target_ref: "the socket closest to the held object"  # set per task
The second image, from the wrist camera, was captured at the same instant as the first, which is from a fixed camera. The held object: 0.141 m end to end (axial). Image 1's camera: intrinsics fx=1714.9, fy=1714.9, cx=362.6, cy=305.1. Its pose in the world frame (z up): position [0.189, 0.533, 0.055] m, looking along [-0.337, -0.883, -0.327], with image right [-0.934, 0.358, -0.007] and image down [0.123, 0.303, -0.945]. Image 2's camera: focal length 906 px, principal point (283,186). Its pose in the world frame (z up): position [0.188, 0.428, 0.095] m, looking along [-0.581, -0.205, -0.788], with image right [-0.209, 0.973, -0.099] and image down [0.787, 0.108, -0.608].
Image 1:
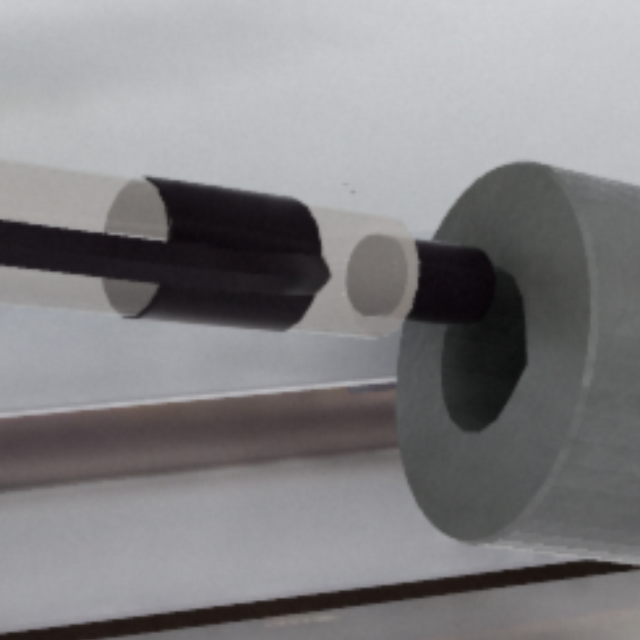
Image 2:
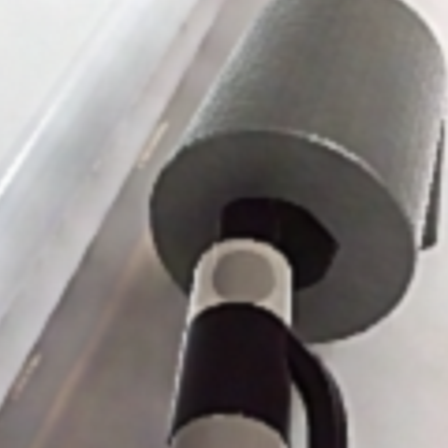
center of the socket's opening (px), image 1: (483,350)
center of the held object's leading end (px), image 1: (471,287)
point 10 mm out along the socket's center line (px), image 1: (382,332)
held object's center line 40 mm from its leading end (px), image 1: (59,238)
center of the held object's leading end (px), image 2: (248,219)
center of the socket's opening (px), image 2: (278,246)
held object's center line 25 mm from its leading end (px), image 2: (234,378)
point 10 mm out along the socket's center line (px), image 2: (257,300)
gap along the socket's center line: 1.3 mm
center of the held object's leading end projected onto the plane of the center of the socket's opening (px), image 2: (251,213)
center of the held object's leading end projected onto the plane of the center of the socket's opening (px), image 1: (483,289)
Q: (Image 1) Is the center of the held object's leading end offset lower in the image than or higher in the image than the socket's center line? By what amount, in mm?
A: higher, 5.3 mm
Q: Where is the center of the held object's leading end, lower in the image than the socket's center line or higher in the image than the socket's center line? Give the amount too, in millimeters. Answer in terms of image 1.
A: higher, 5.3 mm
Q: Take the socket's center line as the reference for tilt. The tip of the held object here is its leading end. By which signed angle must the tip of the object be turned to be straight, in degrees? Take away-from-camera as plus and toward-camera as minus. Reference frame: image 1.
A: -11.2°
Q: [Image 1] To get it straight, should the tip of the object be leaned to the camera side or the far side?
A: Lean it 11.2° to the camera side.
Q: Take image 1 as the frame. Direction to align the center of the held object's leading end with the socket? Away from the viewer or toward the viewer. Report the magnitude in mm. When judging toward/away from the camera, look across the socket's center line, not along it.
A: toward, 2.0 mm
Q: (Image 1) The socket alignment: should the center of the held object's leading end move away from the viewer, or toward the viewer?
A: toward
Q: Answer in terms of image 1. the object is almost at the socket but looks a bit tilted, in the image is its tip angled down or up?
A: its tip is angled up.
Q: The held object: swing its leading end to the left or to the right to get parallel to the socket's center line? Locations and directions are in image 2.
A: right
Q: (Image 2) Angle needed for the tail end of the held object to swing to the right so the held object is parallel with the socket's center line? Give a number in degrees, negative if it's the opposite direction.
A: -11.3
